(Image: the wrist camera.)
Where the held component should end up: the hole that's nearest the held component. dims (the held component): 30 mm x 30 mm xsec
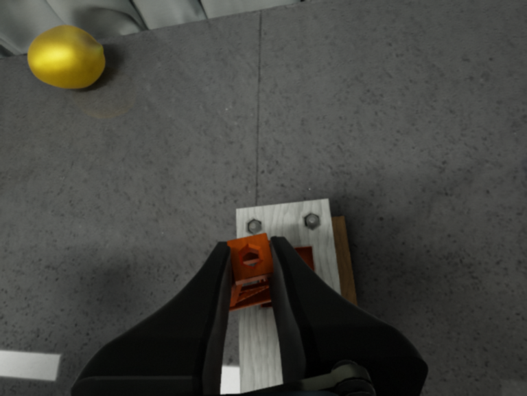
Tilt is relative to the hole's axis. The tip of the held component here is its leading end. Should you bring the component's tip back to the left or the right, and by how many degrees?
The right, 14°
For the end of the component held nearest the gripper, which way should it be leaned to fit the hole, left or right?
left
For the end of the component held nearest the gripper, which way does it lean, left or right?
right
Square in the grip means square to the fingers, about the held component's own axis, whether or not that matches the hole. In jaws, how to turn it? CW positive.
+11°
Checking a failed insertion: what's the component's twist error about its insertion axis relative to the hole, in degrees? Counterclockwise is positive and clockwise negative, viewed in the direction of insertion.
11°
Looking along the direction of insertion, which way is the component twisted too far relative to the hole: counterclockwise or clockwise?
counterclockwise
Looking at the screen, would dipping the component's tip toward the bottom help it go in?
No
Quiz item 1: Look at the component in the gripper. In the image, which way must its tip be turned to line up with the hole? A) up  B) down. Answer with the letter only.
A
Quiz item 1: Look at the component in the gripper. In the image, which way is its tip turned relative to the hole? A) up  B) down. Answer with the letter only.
B
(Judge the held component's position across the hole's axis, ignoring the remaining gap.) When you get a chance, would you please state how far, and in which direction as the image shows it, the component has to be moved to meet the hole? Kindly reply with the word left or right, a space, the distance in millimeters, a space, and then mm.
right 18.3 mm
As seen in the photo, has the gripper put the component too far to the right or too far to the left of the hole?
It has put it too far to the left.
